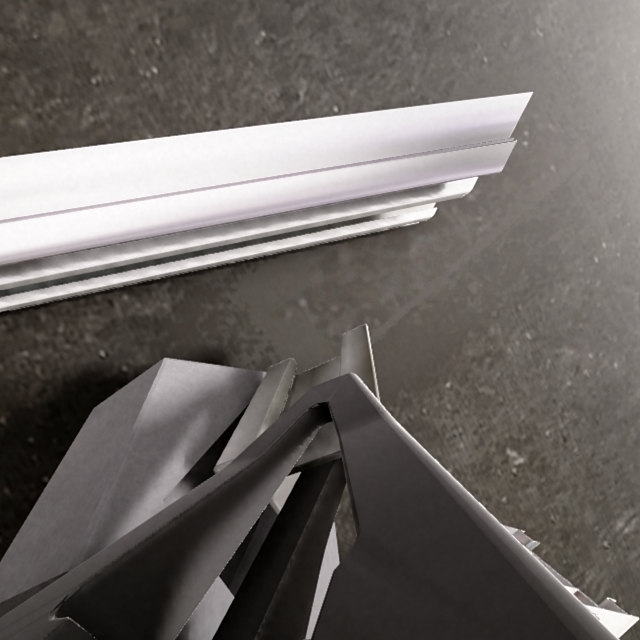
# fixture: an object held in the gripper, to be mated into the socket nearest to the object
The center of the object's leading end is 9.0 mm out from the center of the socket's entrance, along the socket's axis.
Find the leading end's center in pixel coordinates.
[280, 455]
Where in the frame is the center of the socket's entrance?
[259, 490]
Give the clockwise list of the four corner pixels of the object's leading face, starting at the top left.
[267, 368], [317, 448], [298, 585], [210, 469]
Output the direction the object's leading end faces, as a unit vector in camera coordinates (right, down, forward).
[-0.88, 0.42, 0.23]
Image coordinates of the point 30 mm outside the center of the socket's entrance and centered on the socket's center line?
[328, 458]
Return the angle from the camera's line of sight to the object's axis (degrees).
61
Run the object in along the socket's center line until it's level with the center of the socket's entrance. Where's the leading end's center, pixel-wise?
[261, 464]
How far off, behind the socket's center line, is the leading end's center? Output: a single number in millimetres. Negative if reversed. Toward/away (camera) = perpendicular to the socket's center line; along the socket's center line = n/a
6
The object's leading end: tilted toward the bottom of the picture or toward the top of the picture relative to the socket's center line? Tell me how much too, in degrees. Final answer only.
5° up
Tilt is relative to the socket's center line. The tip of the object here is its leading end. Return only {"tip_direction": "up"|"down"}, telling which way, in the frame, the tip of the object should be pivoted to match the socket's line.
{"tip_direction": "down"}
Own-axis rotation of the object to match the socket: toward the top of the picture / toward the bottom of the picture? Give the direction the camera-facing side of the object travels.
up
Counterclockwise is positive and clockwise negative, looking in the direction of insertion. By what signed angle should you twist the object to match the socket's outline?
-8°
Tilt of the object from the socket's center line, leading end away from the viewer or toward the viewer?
toward
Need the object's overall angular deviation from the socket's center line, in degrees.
7
